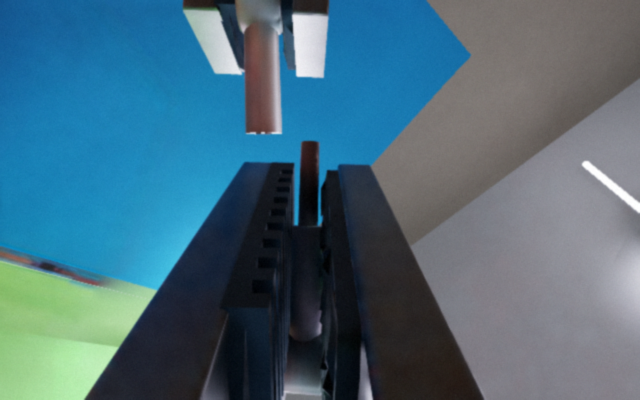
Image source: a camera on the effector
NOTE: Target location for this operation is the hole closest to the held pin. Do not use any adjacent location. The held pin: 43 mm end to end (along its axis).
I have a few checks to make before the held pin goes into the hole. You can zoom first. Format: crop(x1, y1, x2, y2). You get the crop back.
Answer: crop(180, 90, 400, 310)
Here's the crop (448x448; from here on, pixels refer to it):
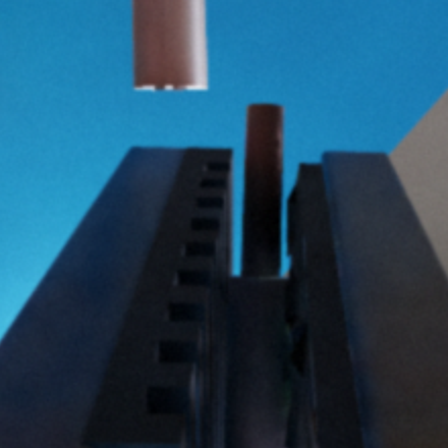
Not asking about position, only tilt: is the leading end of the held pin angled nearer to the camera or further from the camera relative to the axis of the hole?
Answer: further
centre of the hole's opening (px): [171, 87]
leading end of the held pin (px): [265, 103]
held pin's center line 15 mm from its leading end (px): [260, 279]
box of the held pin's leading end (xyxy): [246, 99, 284, 106]
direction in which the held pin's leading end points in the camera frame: [0.03, -1.00, 0.03]
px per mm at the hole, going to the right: 11.5
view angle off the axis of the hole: 85°
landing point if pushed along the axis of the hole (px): [265, 88]
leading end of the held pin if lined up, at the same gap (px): [170, 101]
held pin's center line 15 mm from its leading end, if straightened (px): [259, 277]
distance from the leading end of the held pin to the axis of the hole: 8.5 mm
